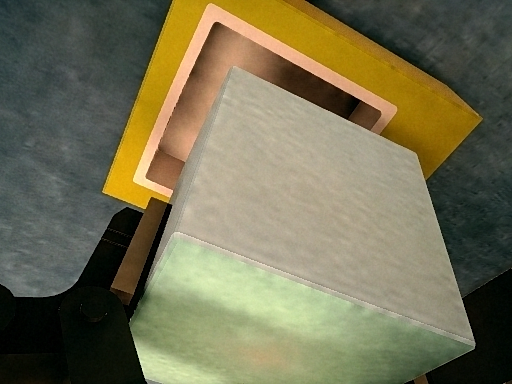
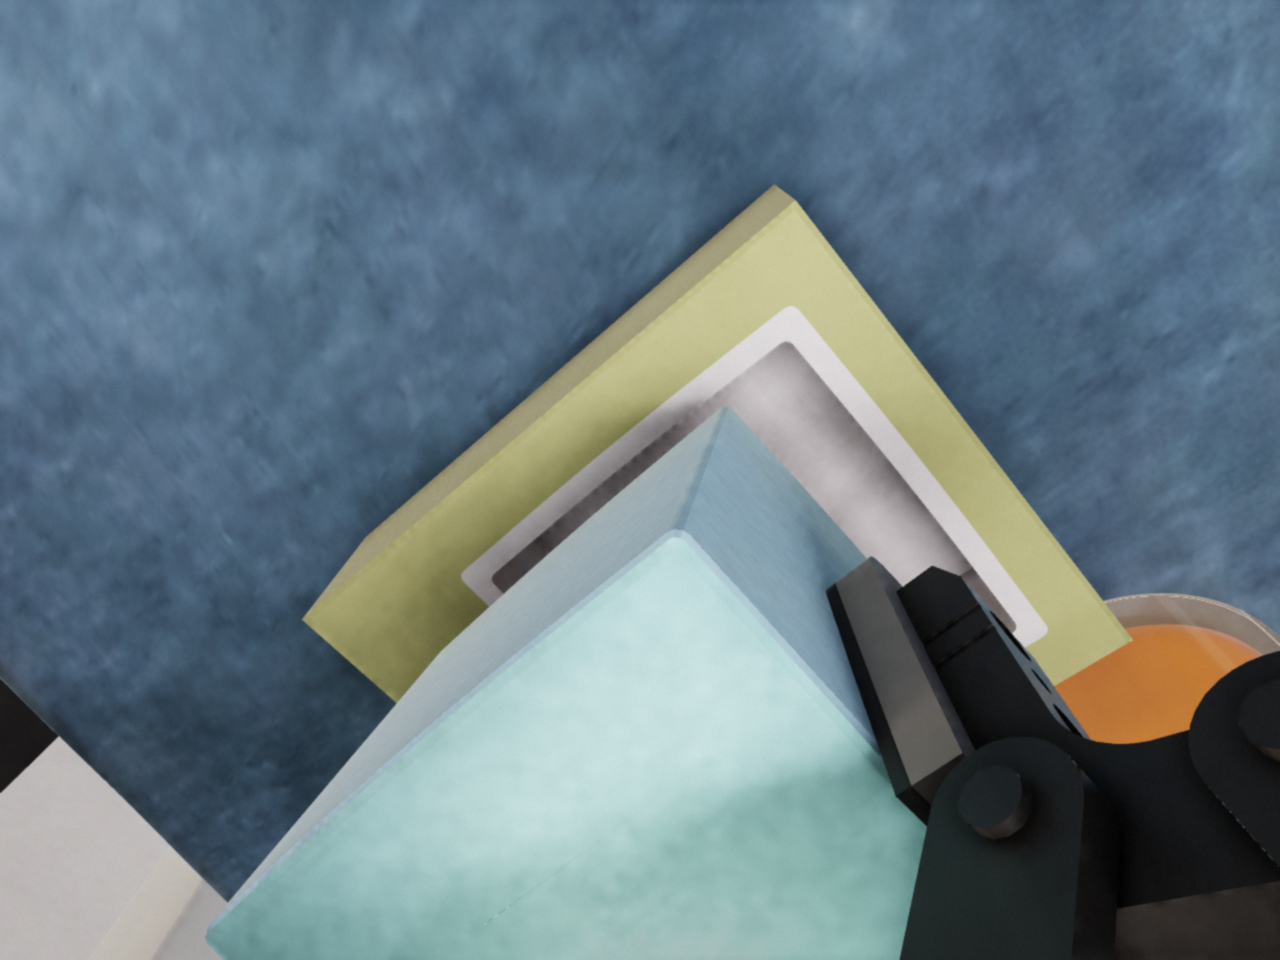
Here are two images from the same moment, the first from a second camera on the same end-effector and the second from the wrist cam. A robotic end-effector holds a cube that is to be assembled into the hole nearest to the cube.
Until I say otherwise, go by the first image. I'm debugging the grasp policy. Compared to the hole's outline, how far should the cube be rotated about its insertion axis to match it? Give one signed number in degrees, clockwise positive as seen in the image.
2°
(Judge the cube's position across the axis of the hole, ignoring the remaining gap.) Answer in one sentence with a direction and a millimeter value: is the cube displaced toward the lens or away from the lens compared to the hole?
It is displaced 5.8 mm away from the lens.
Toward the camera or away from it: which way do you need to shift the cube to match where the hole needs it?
Toward
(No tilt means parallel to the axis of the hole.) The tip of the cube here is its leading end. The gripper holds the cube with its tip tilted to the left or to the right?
The tip is tilted to the right.
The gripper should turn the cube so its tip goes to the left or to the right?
So the tip goes to the left.
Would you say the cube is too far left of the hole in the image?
No
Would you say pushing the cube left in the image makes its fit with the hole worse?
No
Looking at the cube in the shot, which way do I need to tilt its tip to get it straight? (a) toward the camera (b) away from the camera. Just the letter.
b
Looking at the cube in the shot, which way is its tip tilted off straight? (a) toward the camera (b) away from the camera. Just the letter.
a
